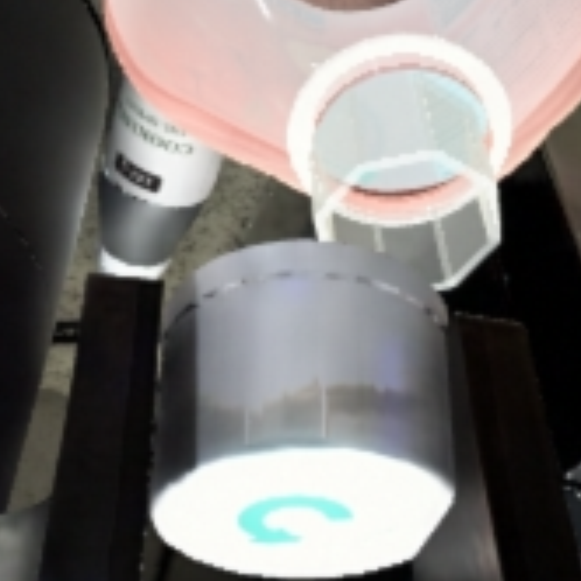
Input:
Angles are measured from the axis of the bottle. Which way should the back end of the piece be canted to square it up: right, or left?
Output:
It should be canted right.
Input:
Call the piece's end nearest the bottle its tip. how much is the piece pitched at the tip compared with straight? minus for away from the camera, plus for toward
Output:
+7°
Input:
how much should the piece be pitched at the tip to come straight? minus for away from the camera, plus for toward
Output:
-7°
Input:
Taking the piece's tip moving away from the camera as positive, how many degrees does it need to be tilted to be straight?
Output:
7°
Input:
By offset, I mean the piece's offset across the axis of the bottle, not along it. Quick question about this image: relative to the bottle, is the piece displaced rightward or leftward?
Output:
It's displaced leftward.
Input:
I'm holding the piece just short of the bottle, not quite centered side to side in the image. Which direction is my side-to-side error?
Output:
Leftward.
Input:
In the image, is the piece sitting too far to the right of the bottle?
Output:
No
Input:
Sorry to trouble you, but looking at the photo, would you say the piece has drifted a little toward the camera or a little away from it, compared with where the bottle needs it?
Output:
toward
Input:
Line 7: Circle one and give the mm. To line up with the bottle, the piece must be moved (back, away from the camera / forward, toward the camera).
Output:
Back, away from the camera, 6.3 mm
